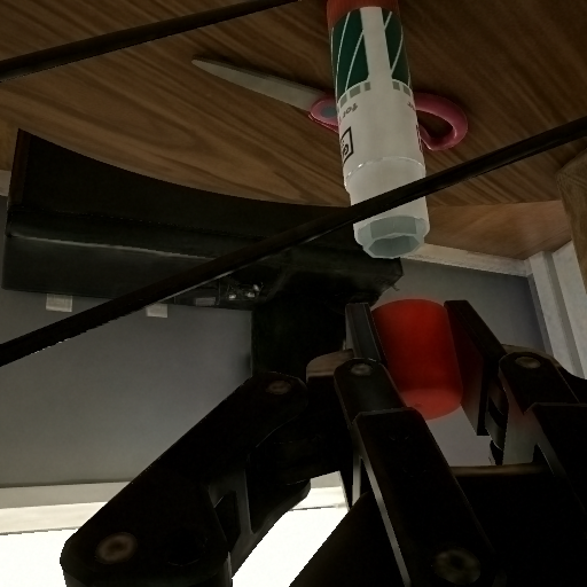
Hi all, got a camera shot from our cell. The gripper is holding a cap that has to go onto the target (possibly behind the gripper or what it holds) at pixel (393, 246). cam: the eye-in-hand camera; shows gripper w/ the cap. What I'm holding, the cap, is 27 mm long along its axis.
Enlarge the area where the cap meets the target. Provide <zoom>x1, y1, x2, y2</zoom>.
<zoom>260, 190, 560, 490</zoom>
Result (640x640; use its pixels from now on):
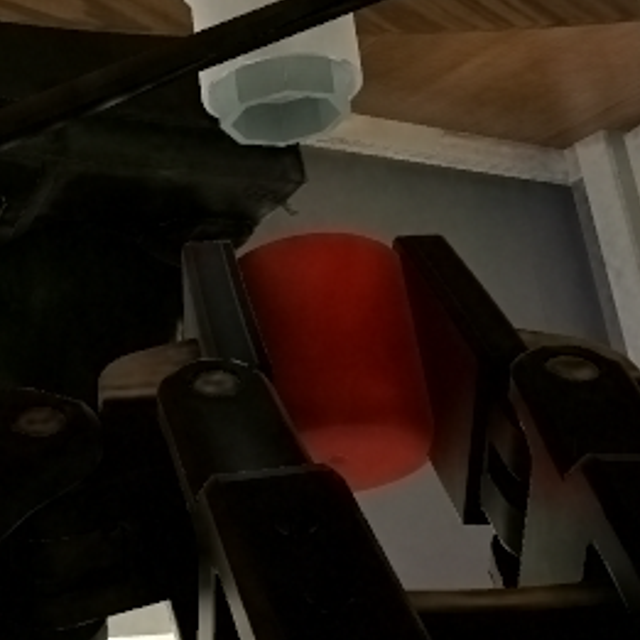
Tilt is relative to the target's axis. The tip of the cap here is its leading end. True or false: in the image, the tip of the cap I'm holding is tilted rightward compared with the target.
False
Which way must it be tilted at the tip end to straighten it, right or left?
right
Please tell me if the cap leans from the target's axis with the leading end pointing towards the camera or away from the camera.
away
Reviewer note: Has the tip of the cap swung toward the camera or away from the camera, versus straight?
The tip has swung 14° away from the camera.
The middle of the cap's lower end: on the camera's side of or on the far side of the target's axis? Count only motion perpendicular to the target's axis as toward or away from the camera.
far side
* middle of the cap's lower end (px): (308, 283)
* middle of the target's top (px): (285, 119)
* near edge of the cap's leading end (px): (301, 232)
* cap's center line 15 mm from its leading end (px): (324, 380)
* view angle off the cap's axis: 59 degrees
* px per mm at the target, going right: 7.0
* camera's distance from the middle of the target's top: 18.1 cm
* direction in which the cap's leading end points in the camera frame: [-0.03, -0.82, 0.57]
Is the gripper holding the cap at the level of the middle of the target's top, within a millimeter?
no
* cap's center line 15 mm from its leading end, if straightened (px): (322, 389)
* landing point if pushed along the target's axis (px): (287, 124)
